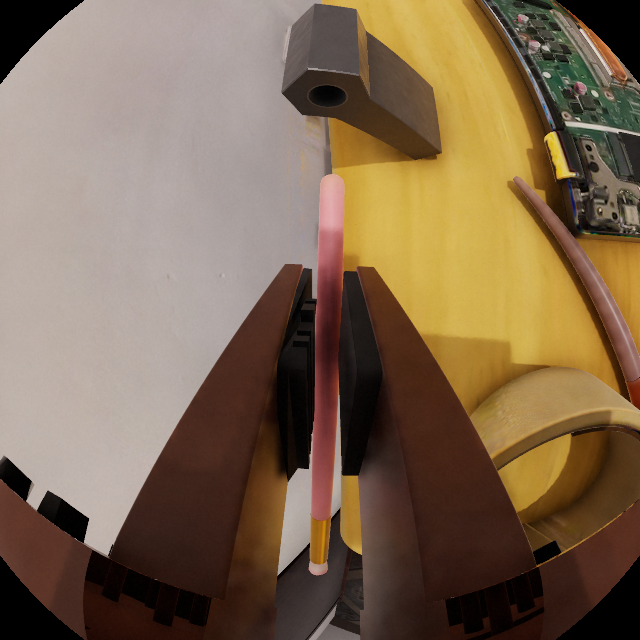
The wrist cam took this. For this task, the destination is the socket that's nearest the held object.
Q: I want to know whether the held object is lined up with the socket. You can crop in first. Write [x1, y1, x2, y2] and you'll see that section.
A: [180, 80, 410, 310]
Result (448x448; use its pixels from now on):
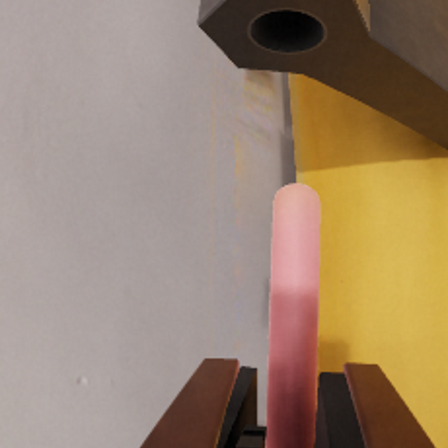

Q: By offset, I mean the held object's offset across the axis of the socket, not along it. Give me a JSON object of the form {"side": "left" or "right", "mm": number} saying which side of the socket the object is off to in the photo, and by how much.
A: {"side": "right", "mm": 2.3}

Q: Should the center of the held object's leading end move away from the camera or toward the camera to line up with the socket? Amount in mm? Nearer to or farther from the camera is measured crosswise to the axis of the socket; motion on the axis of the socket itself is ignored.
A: Toward, 3.4 mm
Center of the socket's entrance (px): [287, 32]
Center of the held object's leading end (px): [297, 187]
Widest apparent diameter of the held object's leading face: 42 px
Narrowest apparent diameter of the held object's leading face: 16 px
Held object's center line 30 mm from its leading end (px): [292, 388]
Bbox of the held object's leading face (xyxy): [276, 178, 318, 195]
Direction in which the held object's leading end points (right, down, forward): [0.03, -0.99, -0.11]
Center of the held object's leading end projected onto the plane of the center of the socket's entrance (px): [301, 45]
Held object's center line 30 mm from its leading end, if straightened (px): [289, 388]
